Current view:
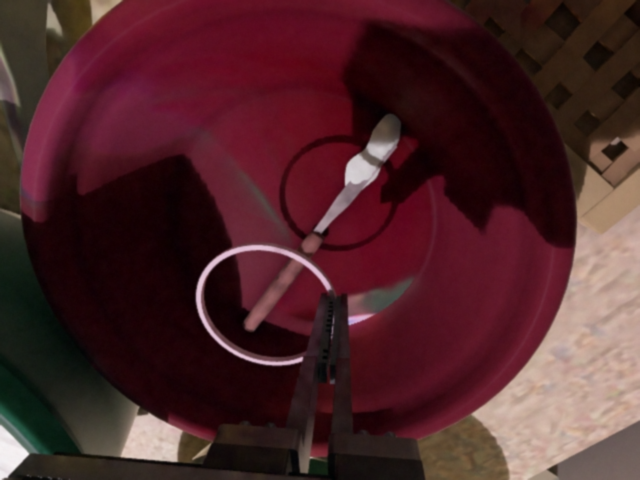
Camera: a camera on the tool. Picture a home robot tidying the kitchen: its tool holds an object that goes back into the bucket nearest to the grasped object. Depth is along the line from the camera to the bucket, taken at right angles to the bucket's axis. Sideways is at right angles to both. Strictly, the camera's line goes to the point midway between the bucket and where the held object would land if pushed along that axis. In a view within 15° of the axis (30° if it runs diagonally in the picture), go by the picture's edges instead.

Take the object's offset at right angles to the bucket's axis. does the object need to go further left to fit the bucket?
no

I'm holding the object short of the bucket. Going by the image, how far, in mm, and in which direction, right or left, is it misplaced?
3.2 mm, left

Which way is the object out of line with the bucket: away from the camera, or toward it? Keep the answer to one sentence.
It is out of line away from the camera.
